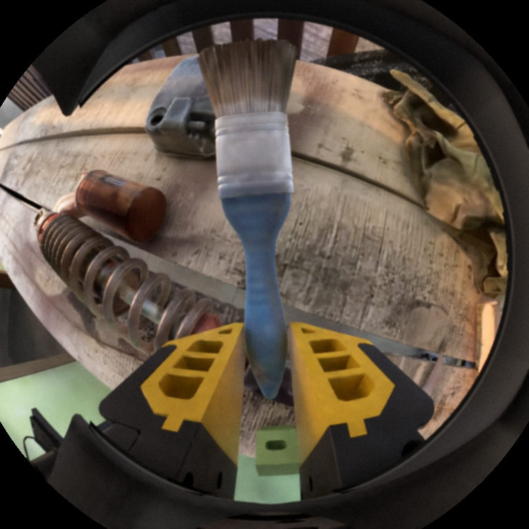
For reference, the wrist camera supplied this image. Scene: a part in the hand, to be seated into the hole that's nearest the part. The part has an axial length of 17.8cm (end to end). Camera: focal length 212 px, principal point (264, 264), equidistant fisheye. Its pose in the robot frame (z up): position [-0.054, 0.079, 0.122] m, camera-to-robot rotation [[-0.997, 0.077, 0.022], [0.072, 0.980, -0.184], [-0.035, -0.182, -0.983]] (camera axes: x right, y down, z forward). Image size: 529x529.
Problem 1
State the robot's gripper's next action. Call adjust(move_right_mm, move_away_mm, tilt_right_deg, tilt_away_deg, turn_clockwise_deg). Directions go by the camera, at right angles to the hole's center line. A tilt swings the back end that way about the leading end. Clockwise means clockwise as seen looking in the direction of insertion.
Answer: adjust(0.2, -8.0, -1, 3, 0)
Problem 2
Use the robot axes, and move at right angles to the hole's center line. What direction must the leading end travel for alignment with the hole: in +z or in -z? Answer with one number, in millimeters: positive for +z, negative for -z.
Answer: 7.5
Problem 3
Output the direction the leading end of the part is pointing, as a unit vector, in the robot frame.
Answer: [0.02, 0.91, -0.41]
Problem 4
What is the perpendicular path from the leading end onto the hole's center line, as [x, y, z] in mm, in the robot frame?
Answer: [-0.6, 2.9, 7.5]
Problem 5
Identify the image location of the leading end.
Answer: (270, 397)
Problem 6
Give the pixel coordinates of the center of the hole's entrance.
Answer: (276, 445)
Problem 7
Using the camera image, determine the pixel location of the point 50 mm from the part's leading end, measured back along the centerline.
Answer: (265, 323)
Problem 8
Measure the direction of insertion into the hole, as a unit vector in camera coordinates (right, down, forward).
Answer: [0.08, 0.98, 0.18]
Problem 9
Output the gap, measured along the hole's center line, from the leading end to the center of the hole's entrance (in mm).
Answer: 41.7 mm
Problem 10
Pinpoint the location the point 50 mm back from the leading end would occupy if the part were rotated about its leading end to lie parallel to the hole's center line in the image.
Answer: (262, 320)
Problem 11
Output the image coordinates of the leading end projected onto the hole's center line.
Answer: (272, 407)
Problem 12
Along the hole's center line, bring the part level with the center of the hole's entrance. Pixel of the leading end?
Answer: (274, 435)
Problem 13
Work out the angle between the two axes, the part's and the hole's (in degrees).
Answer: 4°
